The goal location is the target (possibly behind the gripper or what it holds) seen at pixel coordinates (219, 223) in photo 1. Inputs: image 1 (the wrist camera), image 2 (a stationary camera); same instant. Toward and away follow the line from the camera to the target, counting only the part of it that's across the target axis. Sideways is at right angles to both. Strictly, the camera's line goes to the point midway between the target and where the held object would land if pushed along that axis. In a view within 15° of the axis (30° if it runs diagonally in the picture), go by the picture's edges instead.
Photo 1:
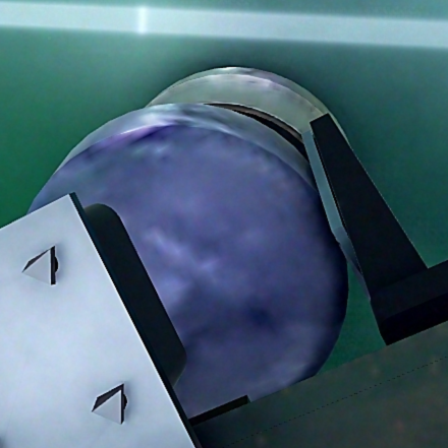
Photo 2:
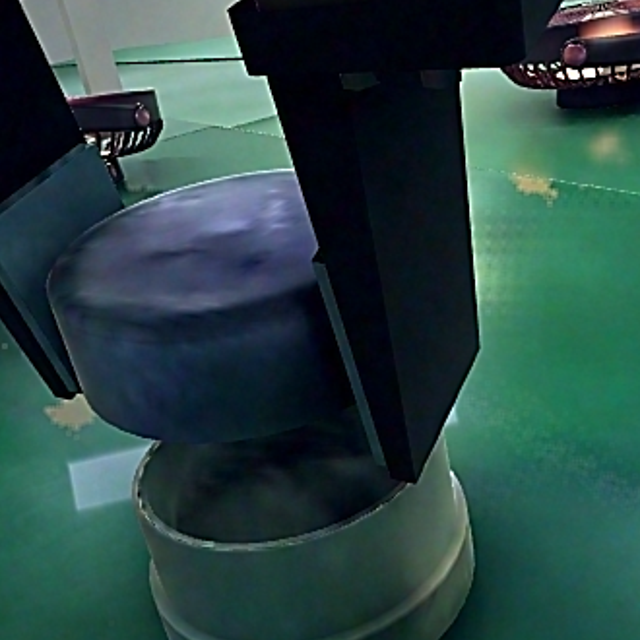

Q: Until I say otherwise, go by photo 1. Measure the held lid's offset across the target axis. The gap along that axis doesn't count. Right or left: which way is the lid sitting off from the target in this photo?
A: left
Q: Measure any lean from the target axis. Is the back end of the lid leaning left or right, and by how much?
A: Right, 5.7°
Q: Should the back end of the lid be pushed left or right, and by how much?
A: Left, 5.7°
